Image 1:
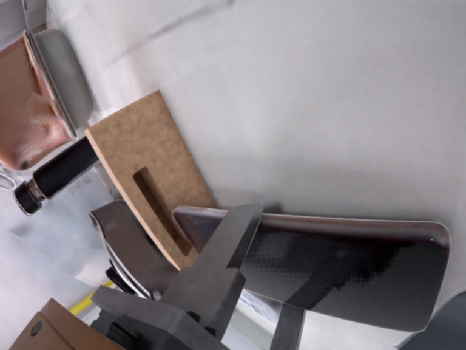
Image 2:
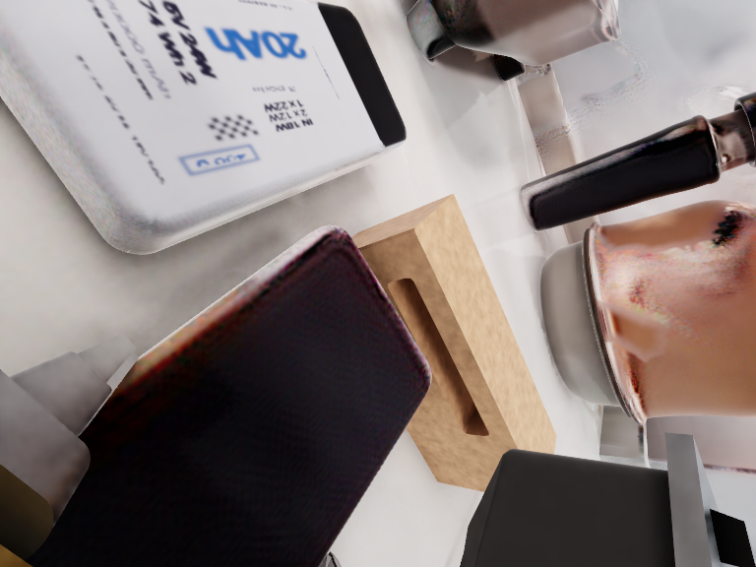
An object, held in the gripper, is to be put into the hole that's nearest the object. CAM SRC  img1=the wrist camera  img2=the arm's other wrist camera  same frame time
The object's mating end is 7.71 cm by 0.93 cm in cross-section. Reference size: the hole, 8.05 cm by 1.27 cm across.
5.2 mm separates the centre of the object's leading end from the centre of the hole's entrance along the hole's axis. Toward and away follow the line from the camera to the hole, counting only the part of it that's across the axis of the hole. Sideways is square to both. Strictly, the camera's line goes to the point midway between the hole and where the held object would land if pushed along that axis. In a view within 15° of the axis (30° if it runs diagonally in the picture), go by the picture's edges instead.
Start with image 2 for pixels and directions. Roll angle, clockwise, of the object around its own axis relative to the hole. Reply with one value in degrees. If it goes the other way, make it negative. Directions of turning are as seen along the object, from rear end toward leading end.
0

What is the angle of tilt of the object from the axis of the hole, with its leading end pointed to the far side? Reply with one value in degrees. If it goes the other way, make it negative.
-10

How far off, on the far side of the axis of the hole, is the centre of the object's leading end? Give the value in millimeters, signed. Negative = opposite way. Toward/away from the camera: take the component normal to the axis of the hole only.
-15.4

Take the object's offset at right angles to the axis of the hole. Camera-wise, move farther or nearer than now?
Farther

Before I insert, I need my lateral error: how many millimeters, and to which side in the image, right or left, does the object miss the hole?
30.9 mm, left

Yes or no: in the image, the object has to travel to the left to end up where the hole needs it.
No

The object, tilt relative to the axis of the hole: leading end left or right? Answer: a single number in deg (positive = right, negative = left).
1
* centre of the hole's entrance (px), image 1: [166, 216]
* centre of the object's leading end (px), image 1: [196, 245]
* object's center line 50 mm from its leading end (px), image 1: [242, 258]
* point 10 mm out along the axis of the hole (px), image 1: [172, 219]
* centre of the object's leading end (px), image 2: [386, 303]
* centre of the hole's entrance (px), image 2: [440, 363]
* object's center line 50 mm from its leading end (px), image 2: [294, 407]
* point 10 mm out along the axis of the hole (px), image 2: [431, 380]
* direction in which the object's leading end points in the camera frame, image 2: [0.57, -0.58, 0.58]
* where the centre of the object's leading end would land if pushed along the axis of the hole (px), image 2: [392, 296]
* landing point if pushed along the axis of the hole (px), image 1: [193, 242]
